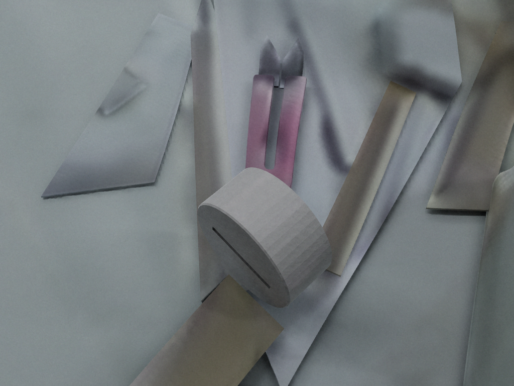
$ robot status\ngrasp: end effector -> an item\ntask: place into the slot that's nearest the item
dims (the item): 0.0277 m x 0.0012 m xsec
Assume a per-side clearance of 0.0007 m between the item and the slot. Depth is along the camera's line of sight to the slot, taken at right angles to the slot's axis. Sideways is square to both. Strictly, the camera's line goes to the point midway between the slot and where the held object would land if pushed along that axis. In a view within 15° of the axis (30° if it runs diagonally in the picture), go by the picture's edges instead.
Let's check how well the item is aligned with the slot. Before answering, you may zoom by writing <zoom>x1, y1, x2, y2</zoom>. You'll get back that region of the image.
<zoom>100, 156, 330, 386</zoom>
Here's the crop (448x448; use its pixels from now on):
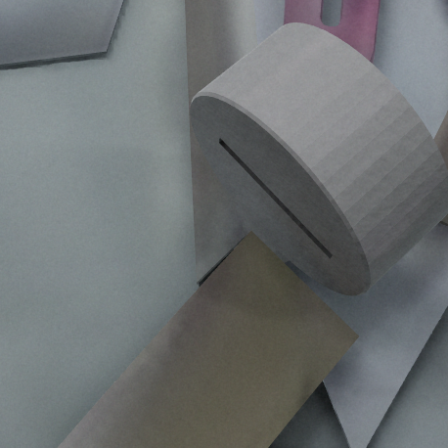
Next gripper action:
Tilt the item's tail end 7° up in the image and 6° away from the camera, pivoting on its leading end. Twist it 9° counterclockwise, as seen from its tail end. Shift the item 15.0 mm up in the image and 10.0 mm towards the camera. Then slide it straight in.
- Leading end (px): (305, 281)
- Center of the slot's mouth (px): (274, 197)
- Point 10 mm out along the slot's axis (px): (232, 234)
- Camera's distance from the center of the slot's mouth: 19.8 cm
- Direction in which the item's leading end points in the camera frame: [0.60, -0.64, 0.48]
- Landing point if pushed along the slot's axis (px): (317, 270)
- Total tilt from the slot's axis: 9°
